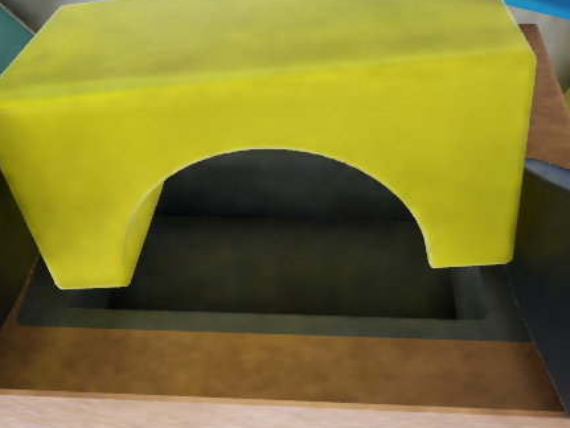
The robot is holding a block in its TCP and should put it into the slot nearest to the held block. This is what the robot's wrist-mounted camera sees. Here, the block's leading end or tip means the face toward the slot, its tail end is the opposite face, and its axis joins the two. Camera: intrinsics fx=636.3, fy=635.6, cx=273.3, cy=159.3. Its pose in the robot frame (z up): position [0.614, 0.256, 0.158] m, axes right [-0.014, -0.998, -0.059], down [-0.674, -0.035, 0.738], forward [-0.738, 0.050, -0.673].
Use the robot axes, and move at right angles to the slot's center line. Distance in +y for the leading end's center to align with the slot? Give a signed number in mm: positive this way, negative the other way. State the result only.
1.0
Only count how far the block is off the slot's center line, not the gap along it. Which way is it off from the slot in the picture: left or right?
Right
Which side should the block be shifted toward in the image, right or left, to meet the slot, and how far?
Left, 0.7 mm
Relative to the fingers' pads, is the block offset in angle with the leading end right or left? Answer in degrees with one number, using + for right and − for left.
8
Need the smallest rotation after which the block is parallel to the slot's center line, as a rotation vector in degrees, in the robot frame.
[0, -11, -6]
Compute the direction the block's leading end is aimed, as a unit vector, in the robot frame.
[-0.97, -0.13, 0.19]
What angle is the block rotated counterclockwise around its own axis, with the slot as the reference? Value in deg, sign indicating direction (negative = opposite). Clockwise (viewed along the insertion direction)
1
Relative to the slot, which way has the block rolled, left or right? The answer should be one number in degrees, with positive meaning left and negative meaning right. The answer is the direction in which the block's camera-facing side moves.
-1
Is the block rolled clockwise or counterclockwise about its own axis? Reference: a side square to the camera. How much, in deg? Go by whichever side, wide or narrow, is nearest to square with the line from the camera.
clockwise, 9°
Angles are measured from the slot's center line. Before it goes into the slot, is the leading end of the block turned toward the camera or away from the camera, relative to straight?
toward
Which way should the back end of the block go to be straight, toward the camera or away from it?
Toward the camera, by 12°.
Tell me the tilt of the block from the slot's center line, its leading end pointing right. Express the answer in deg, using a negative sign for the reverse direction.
5
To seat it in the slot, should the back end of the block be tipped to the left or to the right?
right
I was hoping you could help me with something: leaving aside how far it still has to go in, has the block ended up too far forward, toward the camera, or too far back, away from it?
forward
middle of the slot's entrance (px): [277, 227]
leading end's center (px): [281, 209]
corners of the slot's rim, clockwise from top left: [110, 154], [459, 160], [491, 321], [62, 307]
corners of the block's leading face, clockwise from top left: [112, 166], [470, 138], [516, 270], [57, 294]
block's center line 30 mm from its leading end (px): [250, 23]
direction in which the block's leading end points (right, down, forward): [0.13, 0.80, 0.58]
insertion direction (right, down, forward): [0.03, 0.67, 0.74]
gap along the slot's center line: 7.9 mm
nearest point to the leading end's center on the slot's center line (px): [276, 196]
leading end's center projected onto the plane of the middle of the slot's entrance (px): [282, 240]
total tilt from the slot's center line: 13°
